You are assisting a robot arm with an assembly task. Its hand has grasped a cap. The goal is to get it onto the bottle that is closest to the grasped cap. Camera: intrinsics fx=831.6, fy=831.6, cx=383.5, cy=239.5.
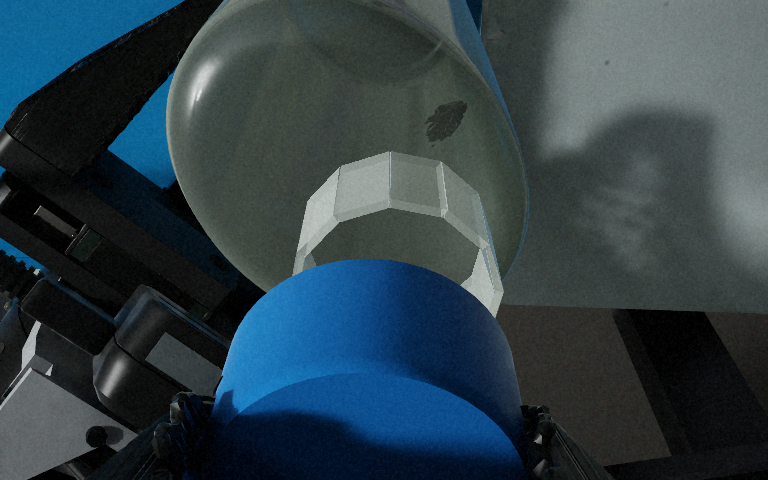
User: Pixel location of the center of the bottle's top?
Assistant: x=395, y=296
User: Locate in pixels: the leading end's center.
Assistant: x=370, y=384
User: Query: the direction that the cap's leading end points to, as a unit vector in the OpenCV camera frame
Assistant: [0.02, -0.47, 0.88]
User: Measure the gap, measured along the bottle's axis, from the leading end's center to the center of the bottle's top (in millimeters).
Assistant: 19
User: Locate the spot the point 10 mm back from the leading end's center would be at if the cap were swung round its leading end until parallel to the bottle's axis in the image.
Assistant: x=368, y=436
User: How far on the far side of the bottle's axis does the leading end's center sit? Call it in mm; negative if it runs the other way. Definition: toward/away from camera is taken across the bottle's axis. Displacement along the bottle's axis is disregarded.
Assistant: +2
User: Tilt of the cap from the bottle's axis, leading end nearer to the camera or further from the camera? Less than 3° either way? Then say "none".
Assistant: none
